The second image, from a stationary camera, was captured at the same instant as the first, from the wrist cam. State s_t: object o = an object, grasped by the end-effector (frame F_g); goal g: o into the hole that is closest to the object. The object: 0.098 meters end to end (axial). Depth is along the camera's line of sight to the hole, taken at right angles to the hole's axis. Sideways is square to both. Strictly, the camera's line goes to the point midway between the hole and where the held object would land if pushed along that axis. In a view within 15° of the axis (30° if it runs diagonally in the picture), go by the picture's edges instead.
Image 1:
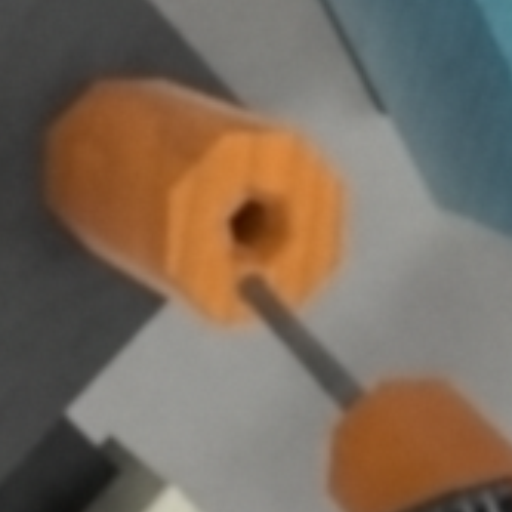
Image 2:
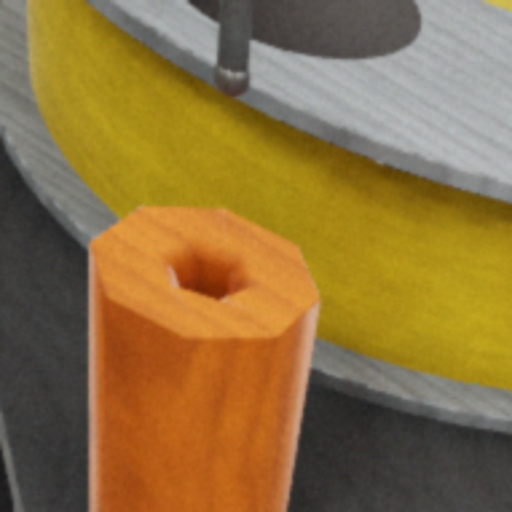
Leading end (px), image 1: (248, 284)
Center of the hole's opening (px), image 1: (258, 228)
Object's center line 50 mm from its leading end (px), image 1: (409, 462)
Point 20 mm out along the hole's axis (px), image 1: (332, 264)
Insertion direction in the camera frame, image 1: [-0.41, -0.04, 0.91]
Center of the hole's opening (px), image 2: (207, 269)
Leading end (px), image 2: (230, 95)
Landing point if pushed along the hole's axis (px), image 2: (219, 228)
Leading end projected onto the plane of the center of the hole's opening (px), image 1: (198, 256)
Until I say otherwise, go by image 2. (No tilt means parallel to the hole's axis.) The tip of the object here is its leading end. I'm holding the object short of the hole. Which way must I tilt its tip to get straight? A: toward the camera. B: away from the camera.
B
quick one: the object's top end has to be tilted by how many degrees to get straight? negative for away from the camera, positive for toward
+8°
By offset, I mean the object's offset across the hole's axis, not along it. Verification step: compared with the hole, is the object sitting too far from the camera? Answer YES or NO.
YES
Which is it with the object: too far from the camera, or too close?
Too far from the camera, 7.7 mm.
